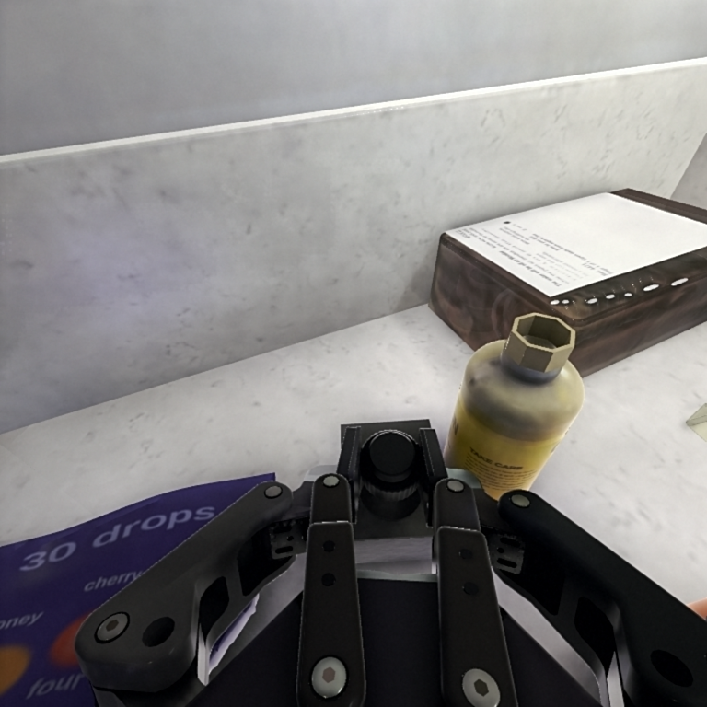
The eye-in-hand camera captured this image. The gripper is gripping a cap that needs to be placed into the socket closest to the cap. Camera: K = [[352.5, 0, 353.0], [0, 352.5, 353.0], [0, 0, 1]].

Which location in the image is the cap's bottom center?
[390, 470]
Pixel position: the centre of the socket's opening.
[390, 487]
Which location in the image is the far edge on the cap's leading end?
[392, 441]
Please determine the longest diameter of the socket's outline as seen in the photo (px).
65
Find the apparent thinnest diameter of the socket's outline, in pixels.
60
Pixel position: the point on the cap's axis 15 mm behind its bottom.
[391, 457]
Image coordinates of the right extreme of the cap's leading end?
[421, 472]
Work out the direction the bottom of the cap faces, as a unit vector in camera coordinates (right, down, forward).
[0.07, 0.61, 0.79]
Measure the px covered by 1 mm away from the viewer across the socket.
2.1
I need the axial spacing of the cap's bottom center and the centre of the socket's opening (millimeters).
12.9
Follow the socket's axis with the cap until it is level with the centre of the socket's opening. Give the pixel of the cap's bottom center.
[390, 483]
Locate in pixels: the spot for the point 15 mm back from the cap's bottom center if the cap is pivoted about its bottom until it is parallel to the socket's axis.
[391, 452]
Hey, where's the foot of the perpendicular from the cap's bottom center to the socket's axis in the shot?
[391, 474]
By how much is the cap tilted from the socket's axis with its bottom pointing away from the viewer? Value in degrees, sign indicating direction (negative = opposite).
8
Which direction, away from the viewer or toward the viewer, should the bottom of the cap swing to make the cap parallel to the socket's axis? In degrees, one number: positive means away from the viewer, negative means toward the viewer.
-8
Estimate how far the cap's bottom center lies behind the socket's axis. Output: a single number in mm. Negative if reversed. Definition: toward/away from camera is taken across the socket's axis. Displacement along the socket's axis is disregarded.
2.0
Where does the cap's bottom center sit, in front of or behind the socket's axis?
Behind
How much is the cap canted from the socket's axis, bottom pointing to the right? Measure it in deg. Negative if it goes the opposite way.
0
